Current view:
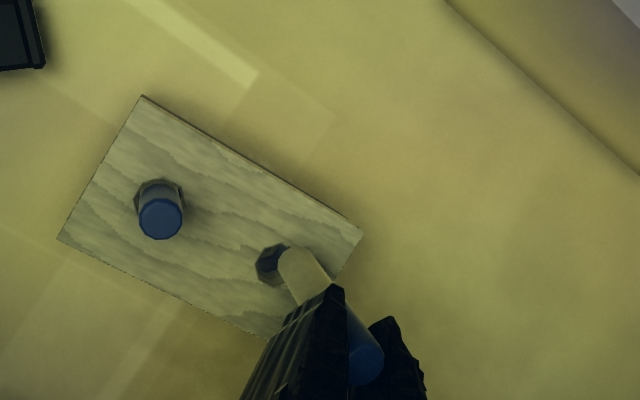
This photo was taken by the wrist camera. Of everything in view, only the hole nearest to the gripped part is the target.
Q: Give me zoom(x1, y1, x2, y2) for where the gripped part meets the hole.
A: zoom(220, 200, 350, 330)
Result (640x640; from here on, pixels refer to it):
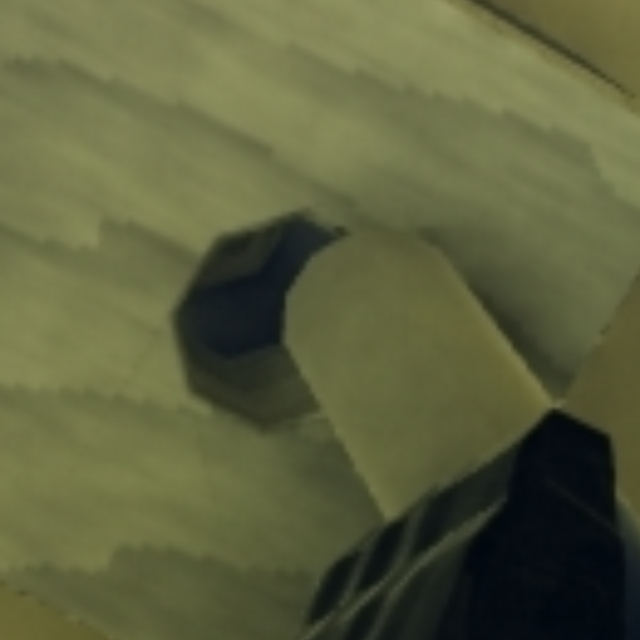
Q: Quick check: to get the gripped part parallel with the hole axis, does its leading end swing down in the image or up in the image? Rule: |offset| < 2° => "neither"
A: Down
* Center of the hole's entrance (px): (286, 325)
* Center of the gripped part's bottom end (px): (369, 310)
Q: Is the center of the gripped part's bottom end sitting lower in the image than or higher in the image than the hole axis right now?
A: Higher
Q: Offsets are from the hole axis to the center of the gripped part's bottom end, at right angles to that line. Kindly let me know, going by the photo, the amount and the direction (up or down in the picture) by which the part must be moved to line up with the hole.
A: Down, 1 mm
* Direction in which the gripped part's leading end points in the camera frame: [-0.31, -0.31, 0.90]
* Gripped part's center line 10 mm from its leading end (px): (428, 399)
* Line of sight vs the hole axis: 22°
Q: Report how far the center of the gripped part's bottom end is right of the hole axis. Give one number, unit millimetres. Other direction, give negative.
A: 4
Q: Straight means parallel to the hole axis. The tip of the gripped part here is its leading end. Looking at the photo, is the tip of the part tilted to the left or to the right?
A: To the left.
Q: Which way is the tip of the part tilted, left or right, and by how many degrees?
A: Left, 2 degrees
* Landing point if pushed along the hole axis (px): (356, 292)
